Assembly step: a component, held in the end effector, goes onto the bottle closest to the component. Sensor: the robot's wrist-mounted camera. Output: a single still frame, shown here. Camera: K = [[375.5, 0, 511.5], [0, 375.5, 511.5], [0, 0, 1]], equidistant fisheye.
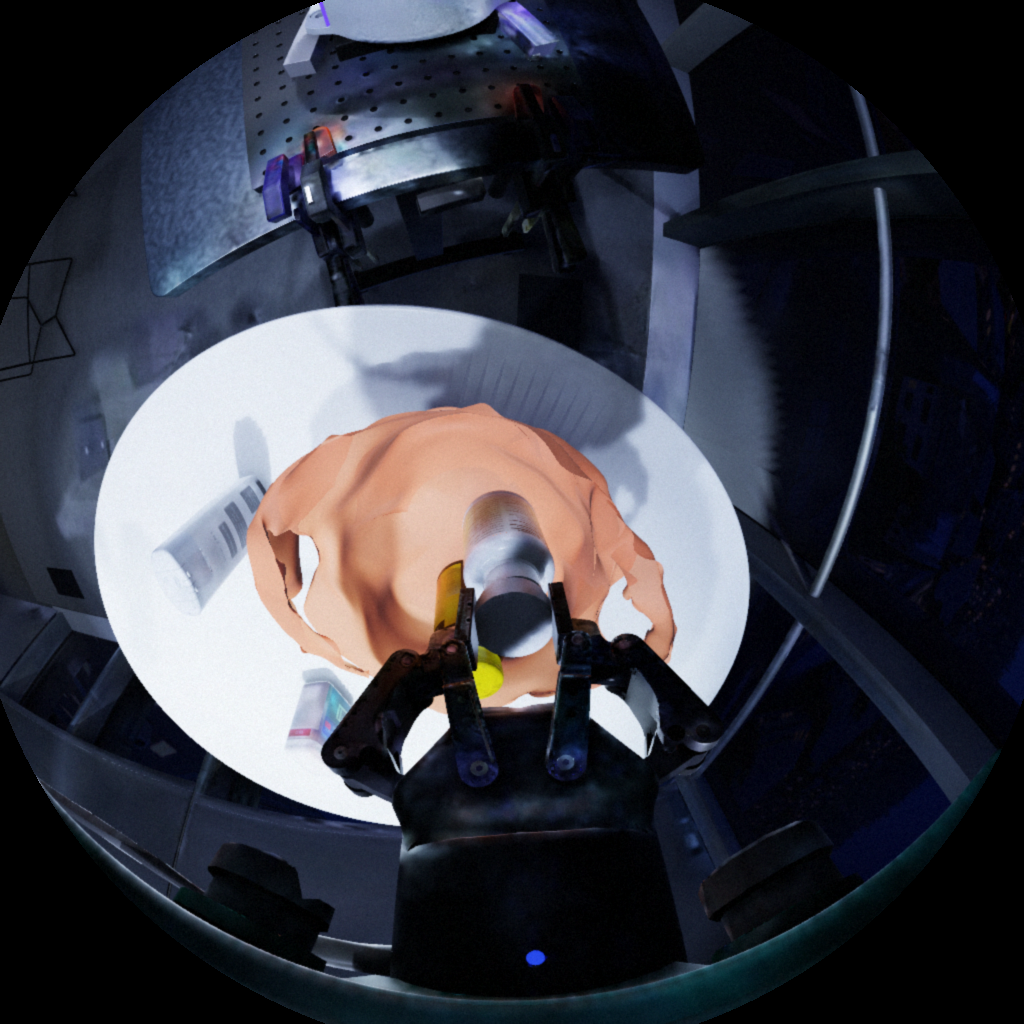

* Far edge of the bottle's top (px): (518, 620)
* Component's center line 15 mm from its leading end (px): (514, 625)
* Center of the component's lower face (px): (513, 608)

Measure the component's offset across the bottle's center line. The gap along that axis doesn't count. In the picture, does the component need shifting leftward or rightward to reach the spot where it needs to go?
It needs shifting rightward.

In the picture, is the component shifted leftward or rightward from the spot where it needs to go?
It's shifted leftward.
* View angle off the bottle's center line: 40 deg
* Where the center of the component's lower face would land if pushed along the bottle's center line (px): (509, 591)
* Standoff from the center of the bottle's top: 14 mm
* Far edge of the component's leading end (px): (518, 635)

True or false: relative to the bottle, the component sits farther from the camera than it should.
False

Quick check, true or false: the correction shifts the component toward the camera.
False

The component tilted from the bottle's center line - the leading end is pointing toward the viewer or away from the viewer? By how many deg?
Away, 8 deg
